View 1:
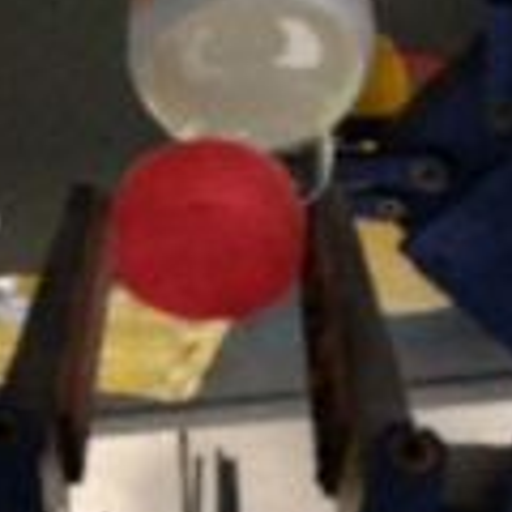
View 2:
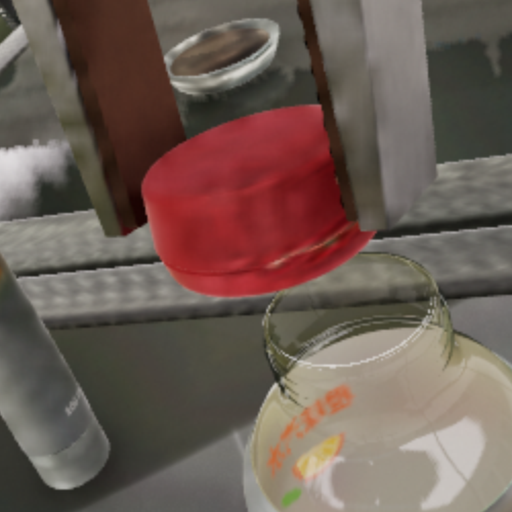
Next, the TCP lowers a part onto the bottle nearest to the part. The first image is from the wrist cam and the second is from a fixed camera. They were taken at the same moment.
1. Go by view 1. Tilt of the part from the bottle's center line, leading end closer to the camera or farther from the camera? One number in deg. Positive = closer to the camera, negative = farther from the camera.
-8
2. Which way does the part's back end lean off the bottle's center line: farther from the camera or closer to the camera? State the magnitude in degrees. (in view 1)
closer, 8°
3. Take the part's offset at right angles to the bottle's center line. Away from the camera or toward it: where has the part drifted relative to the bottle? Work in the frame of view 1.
Toward it
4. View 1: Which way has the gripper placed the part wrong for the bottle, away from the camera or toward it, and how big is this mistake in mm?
Toward the camera, 4.9 mm.
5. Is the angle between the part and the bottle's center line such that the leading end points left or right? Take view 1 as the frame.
right
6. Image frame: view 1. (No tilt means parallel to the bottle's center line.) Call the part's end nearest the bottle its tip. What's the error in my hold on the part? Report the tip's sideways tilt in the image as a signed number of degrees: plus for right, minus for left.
2°
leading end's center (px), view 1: [207, 202]
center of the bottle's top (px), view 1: [261, 175]
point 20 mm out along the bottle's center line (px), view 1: [267, 251]
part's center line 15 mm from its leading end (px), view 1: [205, 256]
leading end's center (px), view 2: [276, 242]
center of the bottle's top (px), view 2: [348, 306]
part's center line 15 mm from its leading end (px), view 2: [251, 163]
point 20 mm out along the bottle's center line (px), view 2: [317, 209]
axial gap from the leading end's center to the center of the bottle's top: 10.2 mm
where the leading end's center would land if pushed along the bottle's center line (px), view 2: [292, 287]
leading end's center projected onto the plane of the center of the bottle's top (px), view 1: [205, 164]
